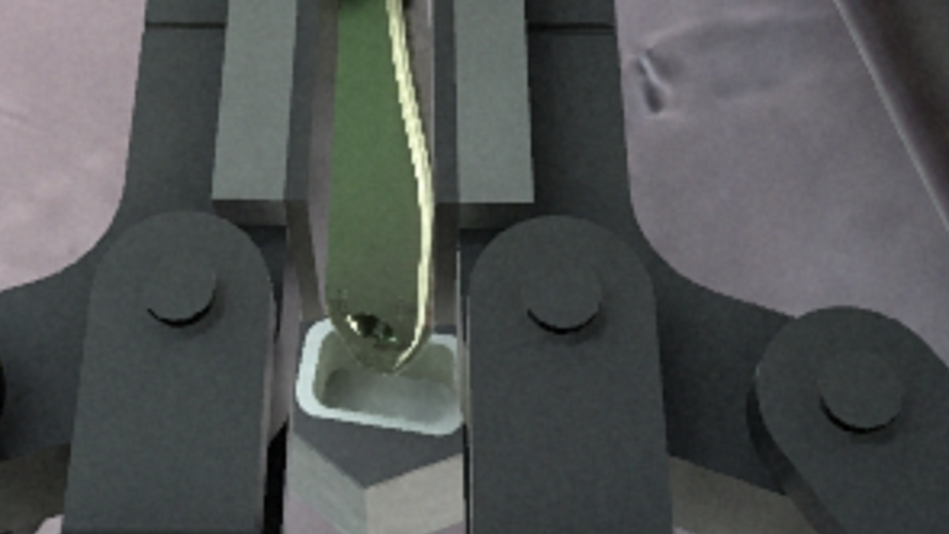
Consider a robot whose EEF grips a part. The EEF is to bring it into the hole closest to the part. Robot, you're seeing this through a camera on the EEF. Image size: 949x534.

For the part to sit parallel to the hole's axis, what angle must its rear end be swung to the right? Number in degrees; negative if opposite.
0
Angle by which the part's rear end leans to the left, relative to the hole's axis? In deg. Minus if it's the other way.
0
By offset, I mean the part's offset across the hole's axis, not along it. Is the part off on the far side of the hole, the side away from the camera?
Yes
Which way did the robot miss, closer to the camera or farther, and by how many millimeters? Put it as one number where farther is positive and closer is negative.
+2.0 mm
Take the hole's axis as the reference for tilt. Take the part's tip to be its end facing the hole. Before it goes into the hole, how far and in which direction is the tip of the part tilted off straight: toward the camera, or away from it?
5° toward the camera
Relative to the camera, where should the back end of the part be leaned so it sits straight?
Toward the camera
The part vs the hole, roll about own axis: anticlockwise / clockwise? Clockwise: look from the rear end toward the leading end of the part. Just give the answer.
Clockwise
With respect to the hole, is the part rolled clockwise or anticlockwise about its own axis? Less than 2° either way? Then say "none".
Clockwise
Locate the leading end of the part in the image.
(385, 351)
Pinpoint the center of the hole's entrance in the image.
(384, 375)
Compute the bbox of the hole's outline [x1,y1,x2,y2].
[308, 326, 458, 426]
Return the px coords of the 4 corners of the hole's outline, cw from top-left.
(324, 326), (458, 346), (446, 426), (308, 404)
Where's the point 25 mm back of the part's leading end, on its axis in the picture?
(380, 235)
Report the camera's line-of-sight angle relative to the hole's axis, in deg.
23
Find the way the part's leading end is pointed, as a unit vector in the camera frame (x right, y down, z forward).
[0.07, 0.64, 0.77]
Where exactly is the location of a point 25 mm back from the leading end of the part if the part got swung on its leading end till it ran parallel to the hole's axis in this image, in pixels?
(381, 252)
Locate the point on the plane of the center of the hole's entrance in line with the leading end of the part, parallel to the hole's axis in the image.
(385, 359)
